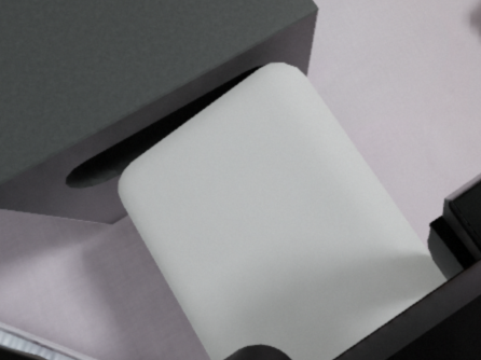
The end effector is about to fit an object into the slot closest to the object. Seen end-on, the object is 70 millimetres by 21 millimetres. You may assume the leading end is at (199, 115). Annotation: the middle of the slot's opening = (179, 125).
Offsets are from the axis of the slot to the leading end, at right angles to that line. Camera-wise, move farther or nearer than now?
Farther
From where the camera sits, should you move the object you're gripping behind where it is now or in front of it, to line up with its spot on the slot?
Behind
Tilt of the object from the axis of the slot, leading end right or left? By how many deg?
Right, 0.6°
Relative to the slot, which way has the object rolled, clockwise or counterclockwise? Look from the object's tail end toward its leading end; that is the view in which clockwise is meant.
Counterclockwise
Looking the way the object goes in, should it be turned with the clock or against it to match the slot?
With it
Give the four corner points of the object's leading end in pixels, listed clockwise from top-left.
(117, 167), (268, 57), (278, 66), (138, 168)
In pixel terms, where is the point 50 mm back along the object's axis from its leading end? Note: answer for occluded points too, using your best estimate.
(284, 250)
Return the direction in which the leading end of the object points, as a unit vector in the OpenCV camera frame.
[-0.56, -0.81, 0.17]
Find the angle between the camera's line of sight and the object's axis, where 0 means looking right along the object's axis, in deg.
68.6°
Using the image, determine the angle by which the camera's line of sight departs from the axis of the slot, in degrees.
69.1°
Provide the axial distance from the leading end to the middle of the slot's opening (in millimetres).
3 mm
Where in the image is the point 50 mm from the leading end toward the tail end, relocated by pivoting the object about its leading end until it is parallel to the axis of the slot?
(286, 249)
